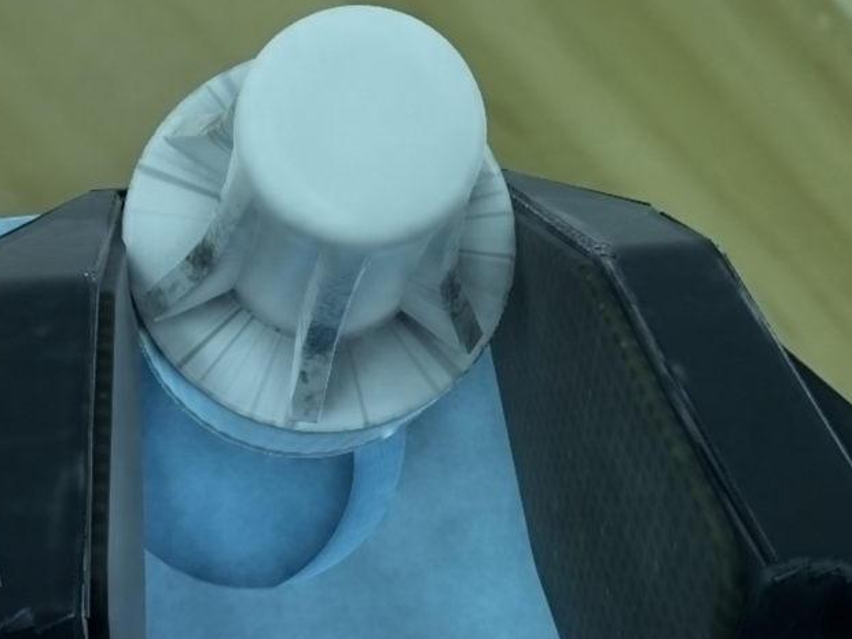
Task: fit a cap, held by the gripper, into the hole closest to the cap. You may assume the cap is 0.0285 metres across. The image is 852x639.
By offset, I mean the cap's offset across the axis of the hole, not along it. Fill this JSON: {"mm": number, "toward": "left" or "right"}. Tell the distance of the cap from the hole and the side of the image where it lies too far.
{"mm": 1.5, "toward": "right"}

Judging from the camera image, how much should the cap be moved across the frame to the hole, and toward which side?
1.5 mm toward the left

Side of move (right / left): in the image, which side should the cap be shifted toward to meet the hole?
Left

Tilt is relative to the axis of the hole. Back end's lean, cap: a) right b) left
b

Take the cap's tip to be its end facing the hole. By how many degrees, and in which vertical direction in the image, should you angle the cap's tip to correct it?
5° down

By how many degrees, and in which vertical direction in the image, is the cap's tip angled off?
5° up

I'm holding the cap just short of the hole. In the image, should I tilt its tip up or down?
Down

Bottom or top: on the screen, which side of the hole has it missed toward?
top

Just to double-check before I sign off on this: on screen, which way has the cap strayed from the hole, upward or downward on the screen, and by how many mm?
Upward, 9.1 mm
